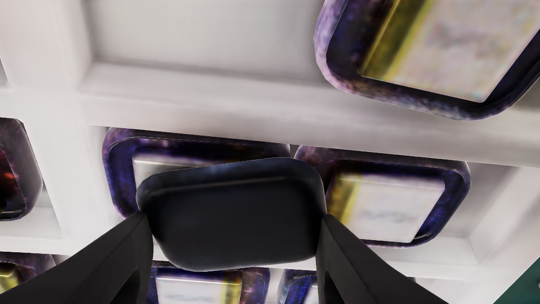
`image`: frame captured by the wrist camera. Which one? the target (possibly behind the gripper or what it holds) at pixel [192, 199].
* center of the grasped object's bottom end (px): x=236, y=217
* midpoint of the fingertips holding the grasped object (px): x=235, y=231
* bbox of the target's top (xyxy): [130, 160, 252, 232]
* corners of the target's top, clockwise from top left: x=130, y=160, x=252, y=169, x=243, y=232, x=139, y=225
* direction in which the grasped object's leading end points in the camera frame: [0.00, -0.66, 0.75]
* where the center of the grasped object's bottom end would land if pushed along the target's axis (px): x=237, y=203
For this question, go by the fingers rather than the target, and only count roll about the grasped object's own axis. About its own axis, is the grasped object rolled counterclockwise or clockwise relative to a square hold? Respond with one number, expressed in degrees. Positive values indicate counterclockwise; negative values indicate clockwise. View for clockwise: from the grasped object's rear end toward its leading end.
+12.6
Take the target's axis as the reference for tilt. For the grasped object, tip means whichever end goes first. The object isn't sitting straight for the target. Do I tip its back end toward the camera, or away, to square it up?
Away
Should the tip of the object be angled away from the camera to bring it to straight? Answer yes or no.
no
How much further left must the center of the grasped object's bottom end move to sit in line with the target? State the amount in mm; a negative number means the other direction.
+12
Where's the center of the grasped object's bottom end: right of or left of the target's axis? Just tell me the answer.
right
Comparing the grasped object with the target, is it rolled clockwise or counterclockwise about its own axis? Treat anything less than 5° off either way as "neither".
counterclockwise
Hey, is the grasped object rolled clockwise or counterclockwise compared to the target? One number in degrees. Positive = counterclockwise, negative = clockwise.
+16.7
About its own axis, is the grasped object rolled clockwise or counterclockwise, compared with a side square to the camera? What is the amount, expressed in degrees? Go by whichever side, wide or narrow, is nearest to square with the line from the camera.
counterclockwise, 15.3°
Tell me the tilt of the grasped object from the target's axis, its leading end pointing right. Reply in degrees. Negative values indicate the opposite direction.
+0.7
